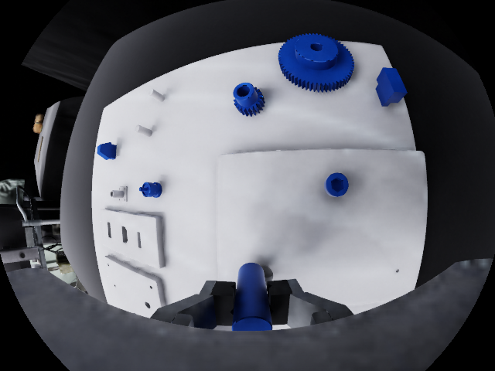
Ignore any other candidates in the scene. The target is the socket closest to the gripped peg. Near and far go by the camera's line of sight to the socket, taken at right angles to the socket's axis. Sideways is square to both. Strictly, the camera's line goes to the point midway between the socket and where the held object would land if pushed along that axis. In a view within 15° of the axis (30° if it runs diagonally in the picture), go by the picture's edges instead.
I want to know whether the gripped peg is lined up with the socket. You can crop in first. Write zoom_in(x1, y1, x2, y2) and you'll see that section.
zoom_in(180, 230, 300, 350)
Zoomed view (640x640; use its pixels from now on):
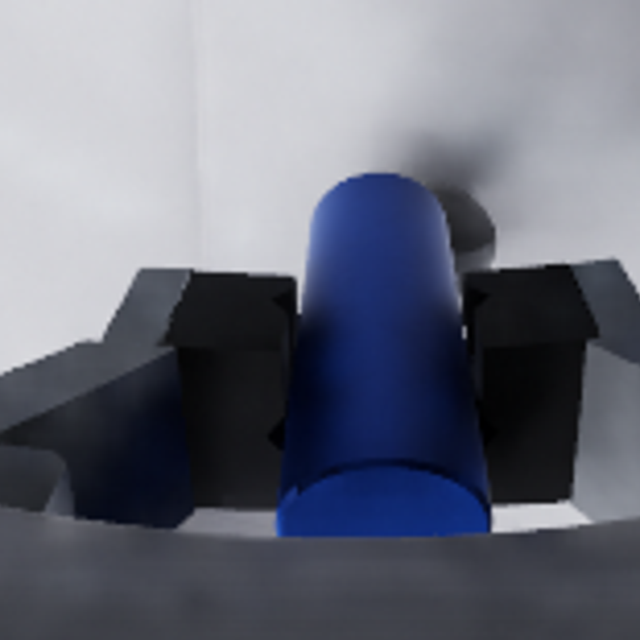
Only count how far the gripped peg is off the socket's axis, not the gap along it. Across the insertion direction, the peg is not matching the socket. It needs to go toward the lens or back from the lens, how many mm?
Back from the lens, 1.6 mm.
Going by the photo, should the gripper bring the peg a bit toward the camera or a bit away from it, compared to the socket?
A bit away from the camera, 1.6 mm.
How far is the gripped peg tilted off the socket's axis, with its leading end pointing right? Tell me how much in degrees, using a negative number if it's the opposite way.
-17
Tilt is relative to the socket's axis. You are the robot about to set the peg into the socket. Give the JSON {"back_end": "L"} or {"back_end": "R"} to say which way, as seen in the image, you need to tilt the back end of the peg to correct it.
{"back_end": "L"}
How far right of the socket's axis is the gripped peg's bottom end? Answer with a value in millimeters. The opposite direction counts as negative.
-6.1
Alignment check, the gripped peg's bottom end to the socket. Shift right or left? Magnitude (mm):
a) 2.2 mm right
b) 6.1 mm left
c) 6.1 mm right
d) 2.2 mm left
c
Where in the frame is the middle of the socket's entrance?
[429, 241]
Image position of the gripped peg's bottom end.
[378, 229]
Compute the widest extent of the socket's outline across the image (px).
134 px
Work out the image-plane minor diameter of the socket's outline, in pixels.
115 px
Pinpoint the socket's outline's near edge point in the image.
[460, 189]
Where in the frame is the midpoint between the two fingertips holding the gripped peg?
[380, 327]
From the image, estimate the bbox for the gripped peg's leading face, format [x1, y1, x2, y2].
[310, 170, 446, 283]
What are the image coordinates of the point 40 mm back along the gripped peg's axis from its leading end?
[382, 457]
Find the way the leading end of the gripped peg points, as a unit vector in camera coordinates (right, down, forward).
[0.01, -0.02, 1.00]
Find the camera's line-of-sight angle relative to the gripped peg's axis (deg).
30°
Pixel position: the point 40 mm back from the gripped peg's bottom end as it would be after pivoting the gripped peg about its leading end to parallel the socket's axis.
[244, 413]
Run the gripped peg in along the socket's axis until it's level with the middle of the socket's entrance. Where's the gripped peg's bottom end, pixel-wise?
[392, 208]
